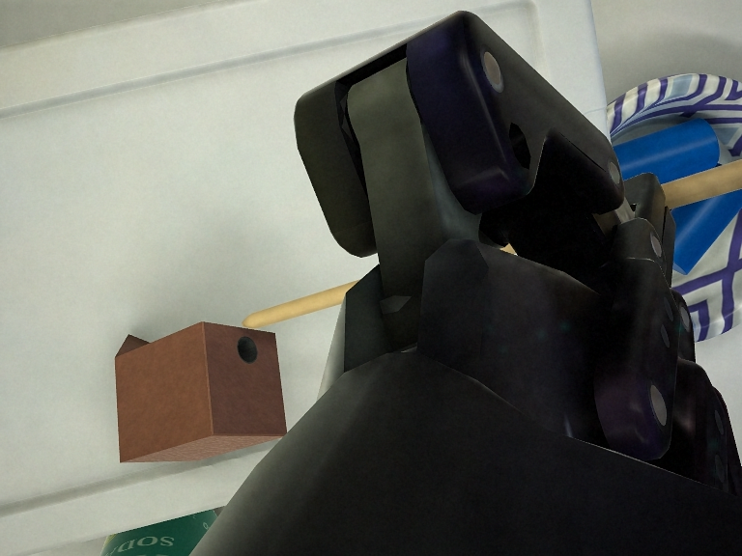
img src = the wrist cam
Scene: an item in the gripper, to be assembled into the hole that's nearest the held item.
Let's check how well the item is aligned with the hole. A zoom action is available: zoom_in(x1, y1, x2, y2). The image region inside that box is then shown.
zoom_in(160, 250, 290, 380)
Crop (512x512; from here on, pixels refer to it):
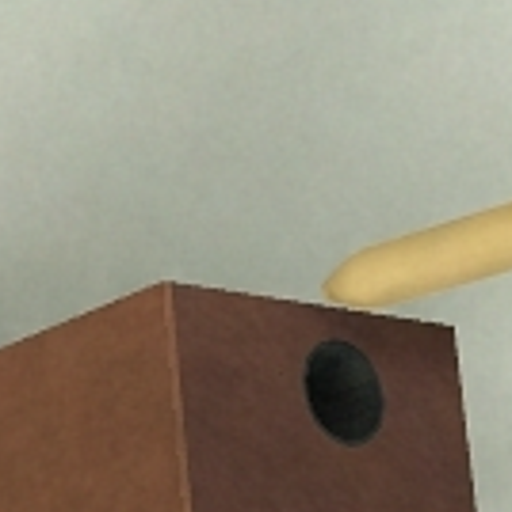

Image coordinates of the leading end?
(330, 290)

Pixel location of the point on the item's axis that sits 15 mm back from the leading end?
(448, 255)

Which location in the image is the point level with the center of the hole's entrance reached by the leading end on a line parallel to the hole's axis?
(284, 308)

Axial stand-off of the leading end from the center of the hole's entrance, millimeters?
5.8 mm

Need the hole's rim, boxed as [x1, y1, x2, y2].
[306, 344, 380, 441]

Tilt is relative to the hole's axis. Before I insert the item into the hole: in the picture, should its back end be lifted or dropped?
Lifted

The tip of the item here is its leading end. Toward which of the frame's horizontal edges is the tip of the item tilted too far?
Toward the top edge

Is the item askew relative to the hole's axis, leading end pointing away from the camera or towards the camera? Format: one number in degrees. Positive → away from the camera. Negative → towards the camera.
4

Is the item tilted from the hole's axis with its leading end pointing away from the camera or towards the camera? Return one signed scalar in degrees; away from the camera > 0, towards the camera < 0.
4

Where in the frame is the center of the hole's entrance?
(344, 392)

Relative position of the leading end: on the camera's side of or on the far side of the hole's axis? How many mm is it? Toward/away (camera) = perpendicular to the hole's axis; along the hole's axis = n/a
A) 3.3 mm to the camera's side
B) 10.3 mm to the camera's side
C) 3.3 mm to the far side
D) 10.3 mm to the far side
A

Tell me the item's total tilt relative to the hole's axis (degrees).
6 deg
